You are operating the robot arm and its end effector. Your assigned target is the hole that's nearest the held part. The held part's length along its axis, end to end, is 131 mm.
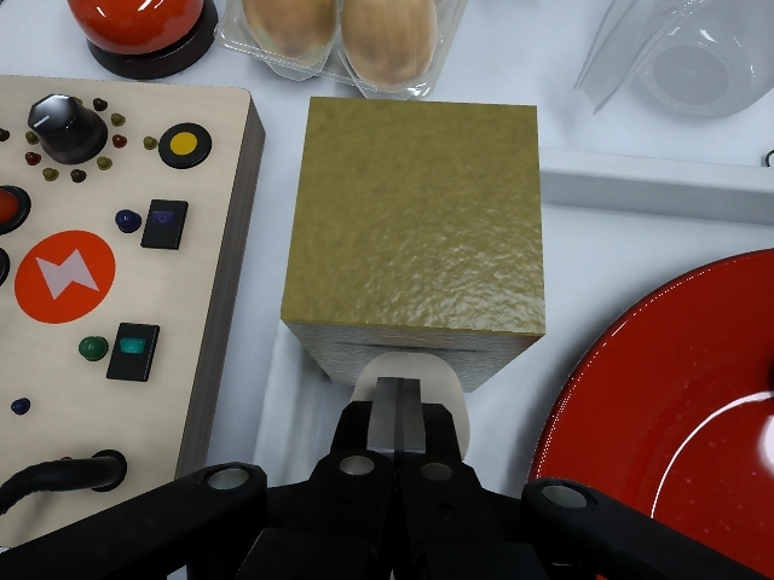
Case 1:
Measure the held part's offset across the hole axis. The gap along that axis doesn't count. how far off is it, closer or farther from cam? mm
farther, 6 mm

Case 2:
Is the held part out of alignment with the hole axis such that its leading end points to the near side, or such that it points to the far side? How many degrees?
far side, 1°

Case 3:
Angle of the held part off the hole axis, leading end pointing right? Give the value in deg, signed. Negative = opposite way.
+1

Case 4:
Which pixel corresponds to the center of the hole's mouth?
(411, 347)

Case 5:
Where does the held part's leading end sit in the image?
(411, 352)

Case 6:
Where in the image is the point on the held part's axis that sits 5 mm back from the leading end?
(410, 371)

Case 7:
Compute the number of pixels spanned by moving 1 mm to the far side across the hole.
0.8

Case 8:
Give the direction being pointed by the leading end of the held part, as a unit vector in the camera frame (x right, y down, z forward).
[0.07, -0.94, 0.32]

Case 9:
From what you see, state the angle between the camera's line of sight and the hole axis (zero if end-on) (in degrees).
78°

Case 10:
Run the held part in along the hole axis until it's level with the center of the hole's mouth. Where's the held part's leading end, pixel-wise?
(411, 352)

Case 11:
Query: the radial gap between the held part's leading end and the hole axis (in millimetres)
6 mm
